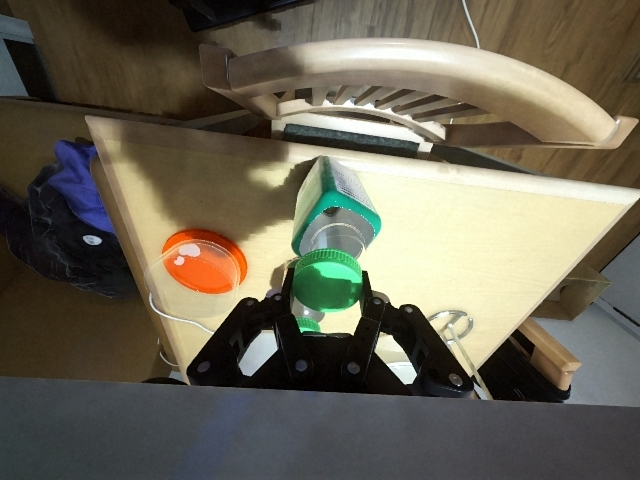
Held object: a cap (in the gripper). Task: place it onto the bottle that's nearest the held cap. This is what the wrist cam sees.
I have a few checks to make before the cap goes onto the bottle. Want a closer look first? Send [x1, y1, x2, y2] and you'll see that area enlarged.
[250, 180, 400, 330]
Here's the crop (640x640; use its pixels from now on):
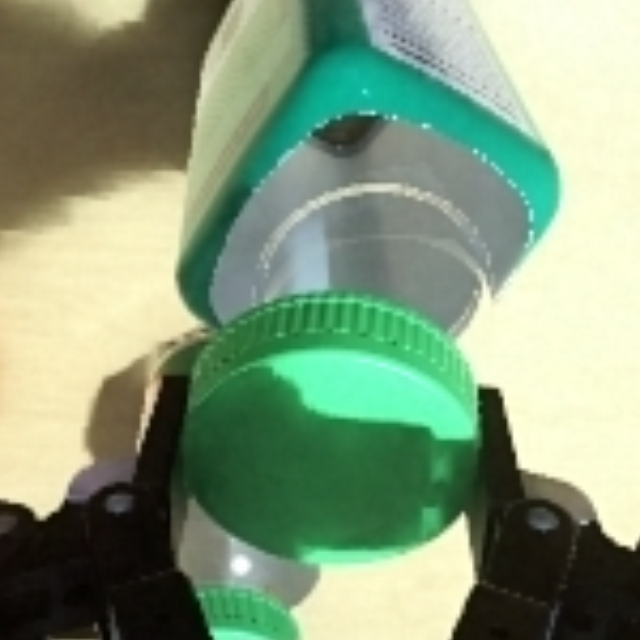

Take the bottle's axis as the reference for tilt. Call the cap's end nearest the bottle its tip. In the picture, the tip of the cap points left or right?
right

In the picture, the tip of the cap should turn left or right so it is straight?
left

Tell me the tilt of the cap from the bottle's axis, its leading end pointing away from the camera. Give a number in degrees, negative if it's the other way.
-1

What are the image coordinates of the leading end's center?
[332, 407]

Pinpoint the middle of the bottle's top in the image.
[373, 293]

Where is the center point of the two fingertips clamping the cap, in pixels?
[330, 405]

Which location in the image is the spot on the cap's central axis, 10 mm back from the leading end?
[331, 442]

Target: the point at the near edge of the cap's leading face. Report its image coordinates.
[316, 291]

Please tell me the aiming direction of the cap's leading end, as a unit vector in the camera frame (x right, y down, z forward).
[0.06, -0.56, 0.83]

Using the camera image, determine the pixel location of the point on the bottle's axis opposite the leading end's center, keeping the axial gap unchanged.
[388, 394]

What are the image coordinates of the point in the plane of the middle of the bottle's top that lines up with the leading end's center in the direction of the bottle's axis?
[324, 305]

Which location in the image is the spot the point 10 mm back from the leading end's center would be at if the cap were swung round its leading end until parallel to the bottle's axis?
[335, 441]
